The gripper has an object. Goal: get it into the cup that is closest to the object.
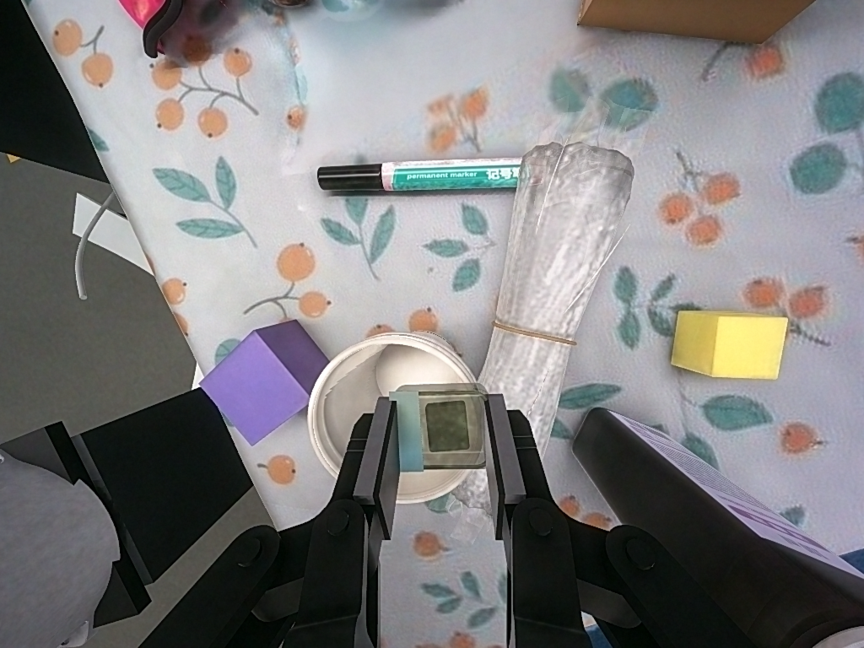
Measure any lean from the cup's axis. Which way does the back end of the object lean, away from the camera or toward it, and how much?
Toward the camera, 5 degrees.
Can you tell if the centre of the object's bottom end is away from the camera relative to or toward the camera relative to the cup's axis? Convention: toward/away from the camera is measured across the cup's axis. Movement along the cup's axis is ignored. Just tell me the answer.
Toward
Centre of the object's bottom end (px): (442,417)
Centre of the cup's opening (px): (394,425)
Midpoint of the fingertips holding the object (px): (441,427)
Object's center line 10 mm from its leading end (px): (441,427)
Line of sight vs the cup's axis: 26 deg
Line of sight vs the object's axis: 18 deg
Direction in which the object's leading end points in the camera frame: [0.07, -0.03, 1.00]
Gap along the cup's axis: 13 mm
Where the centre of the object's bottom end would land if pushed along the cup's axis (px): (444,405)
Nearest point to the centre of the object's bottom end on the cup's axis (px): (388,438)
